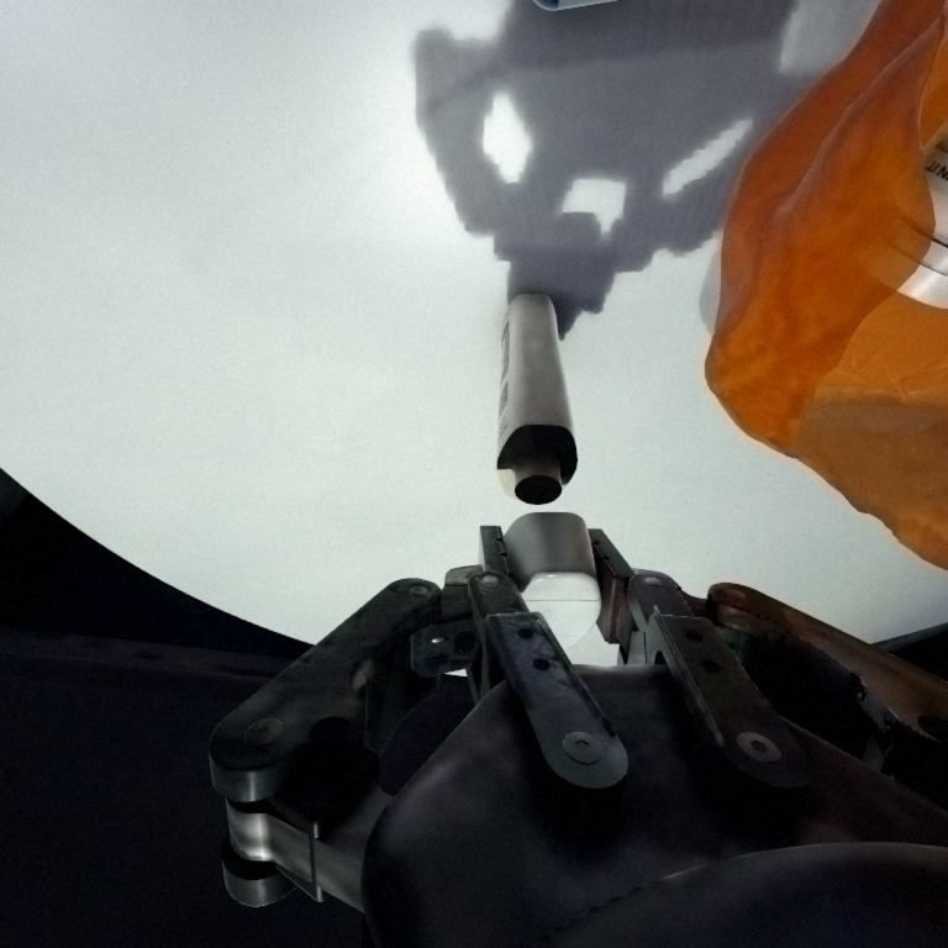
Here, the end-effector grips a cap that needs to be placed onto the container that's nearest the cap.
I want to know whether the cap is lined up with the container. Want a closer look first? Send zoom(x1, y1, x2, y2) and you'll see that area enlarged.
zoom(380, 440, 630, 690)
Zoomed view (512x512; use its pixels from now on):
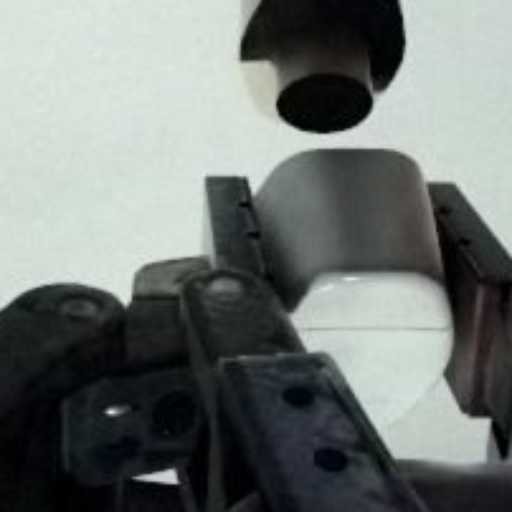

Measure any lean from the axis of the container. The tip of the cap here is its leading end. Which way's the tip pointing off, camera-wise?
Away from the camera.

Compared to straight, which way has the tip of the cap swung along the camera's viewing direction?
Away from the camera

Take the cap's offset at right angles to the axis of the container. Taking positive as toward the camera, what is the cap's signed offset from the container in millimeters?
+2.6 mm

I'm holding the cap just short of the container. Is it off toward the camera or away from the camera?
It's off toward the camera.

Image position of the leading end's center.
(333, 239)

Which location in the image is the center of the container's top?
(324, 105)

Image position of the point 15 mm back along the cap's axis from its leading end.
(345, 319)

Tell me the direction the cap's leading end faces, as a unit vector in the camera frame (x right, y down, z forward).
[-0.03, -0.69, 0.72]

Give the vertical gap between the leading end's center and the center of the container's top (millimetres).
30.6

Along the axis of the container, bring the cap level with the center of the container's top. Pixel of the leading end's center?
(323, 96)

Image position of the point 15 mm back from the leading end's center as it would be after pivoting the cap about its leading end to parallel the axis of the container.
(338, 323)
